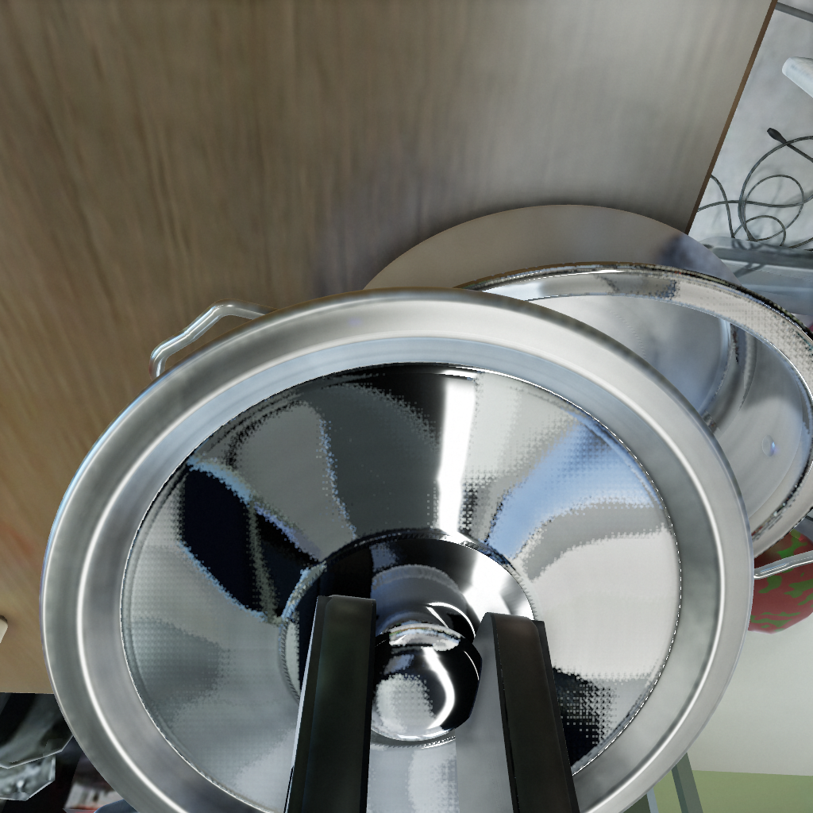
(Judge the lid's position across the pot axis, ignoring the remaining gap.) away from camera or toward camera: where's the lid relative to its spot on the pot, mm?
toward camera, 11.7 mm

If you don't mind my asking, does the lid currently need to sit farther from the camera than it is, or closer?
farther

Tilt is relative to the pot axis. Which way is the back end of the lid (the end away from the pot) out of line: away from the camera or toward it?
Toward it

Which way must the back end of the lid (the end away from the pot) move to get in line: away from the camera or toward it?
Away from the camera

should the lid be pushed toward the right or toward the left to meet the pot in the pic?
toward the right

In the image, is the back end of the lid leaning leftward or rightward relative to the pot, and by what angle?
Rightward, 9°

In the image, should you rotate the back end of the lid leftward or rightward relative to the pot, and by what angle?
Leftward, 9°
